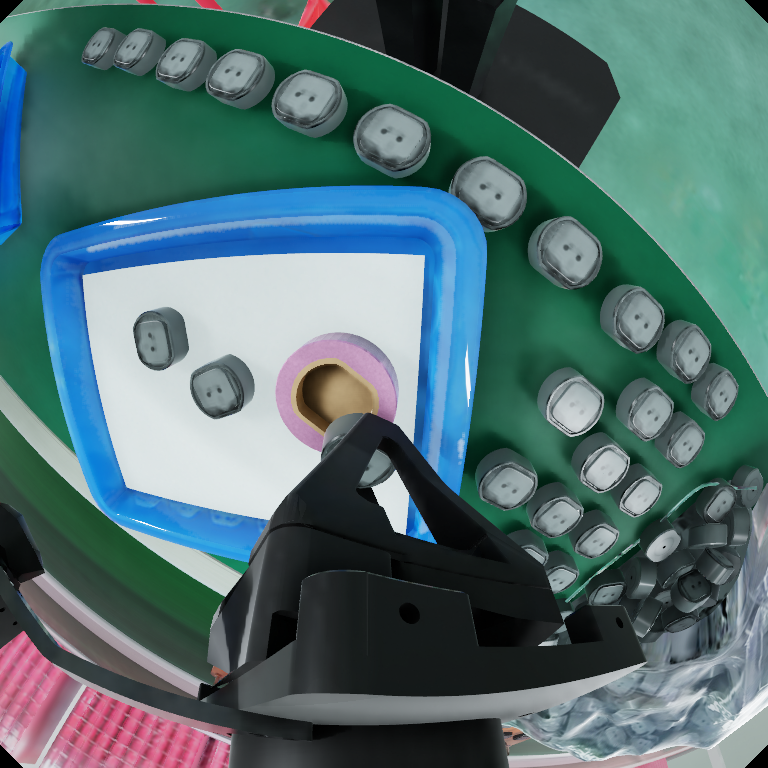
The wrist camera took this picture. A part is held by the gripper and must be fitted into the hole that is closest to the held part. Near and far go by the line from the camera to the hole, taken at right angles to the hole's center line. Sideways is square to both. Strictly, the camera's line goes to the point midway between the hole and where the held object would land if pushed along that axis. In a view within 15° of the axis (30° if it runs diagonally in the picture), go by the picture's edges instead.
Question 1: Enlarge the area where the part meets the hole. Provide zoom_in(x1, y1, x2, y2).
zoom_in(240, 290, 490, 540)
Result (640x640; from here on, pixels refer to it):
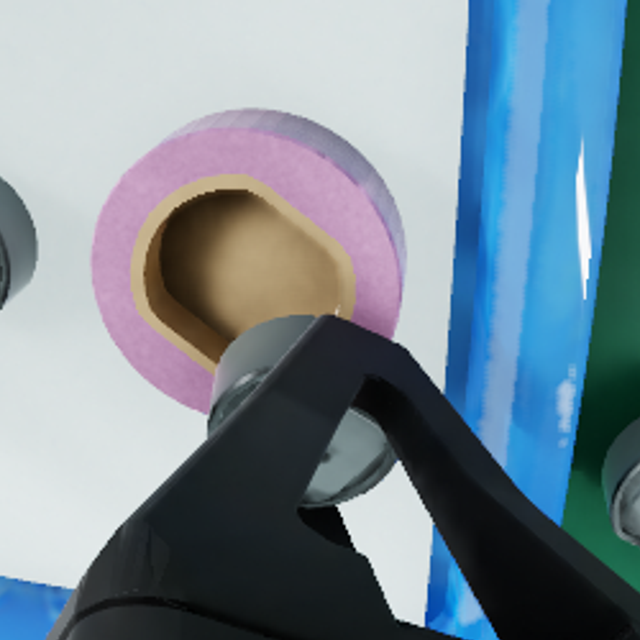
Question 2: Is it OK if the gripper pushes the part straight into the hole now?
Not yet. Swing the part's back end 10 degrees left and 7 degrees toward the camera, pivoting on its leading end. Shift the part 15 mm left and 9 mm toward the camera. Then guide it straight in.
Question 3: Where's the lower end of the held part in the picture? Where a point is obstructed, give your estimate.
[306, 385]
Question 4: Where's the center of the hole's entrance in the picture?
[240, 286]
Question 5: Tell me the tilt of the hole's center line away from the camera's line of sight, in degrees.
26 degrees
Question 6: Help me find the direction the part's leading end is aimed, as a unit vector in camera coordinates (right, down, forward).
[-0.03, -0.50, 0.86]
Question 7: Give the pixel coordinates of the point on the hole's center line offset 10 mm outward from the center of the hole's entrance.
[224, 313]
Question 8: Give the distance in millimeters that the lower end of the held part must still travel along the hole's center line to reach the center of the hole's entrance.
4 mm
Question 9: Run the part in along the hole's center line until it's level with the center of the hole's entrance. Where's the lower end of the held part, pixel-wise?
[310, 373]
